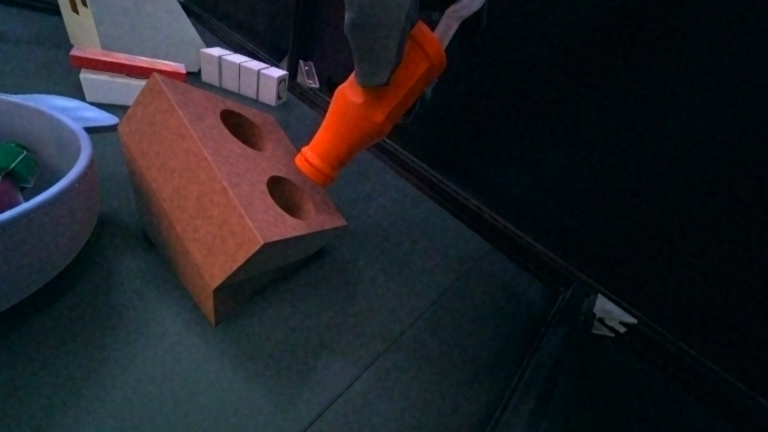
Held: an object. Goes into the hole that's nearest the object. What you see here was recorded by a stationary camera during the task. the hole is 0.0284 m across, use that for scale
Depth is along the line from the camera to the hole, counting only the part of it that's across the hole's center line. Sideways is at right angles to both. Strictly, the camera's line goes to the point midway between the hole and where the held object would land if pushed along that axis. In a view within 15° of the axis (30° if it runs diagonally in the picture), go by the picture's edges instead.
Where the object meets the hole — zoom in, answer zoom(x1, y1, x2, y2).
zoom(210, 50, 450, 290)
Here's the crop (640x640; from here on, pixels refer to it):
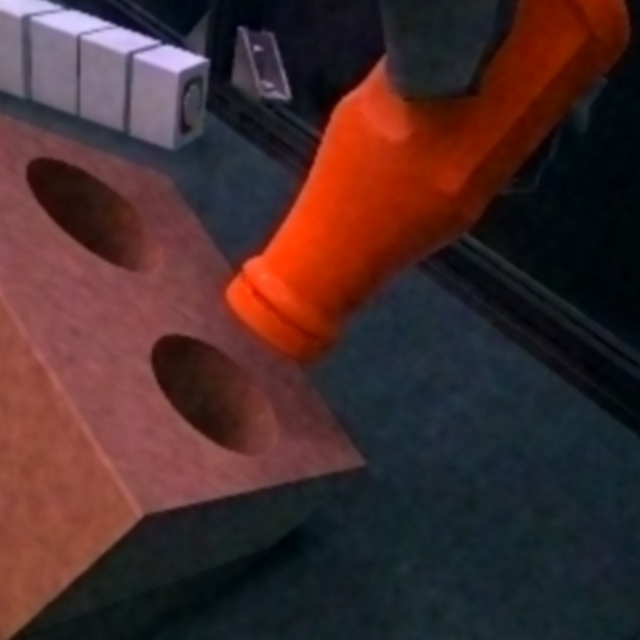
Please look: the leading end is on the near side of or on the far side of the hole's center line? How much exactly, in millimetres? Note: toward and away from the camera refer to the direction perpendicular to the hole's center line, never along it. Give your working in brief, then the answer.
Leading end at (271, 330), hole at (218, 394)
Gap along the axis ≈ 16.9 mm
Pushed straight in, it lands at (210, 388)
Its miss has a component of 2.0 px to the near side
Scale that way ≈ 2.7 px/mm
Offset = 2.0 / 2.7 = 0.7 mm
So: Near side, 0.7 mm
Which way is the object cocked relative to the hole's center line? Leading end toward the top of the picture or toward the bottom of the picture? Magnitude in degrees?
Down, 6°
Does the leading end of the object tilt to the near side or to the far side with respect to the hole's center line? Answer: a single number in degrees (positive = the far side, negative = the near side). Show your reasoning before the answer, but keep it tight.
If it were straight, the object would be seen about 67° from end-on
It's seen about 76° from end-on
Its back end leans 76 - 67 = 9° to the far side, so its leading end points to the near side
So: -9
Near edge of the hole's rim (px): (188, 423)
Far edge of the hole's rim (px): (243, 369)
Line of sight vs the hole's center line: 61°
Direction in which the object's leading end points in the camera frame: [-0.67, 0.71, 0.19]
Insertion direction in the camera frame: [-0.75, 0.59, 0.31]
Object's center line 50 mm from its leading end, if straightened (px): (485, 126)
